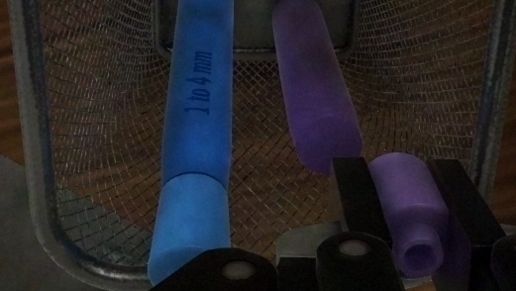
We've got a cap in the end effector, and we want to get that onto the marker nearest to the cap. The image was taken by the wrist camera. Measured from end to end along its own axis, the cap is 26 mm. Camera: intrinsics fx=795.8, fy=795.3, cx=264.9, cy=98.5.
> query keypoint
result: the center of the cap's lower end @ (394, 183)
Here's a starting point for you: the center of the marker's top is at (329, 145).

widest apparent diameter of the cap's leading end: 75 px
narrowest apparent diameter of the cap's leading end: 62 px
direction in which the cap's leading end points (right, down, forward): [-0.02, -0.44, 0.90]
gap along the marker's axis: 18.1 mm
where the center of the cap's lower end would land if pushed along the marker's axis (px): (381, 142)
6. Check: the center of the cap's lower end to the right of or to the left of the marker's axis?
right
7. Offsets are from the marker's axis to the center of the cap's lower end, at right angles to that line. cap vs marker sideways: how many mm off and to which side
11.8 mm, right
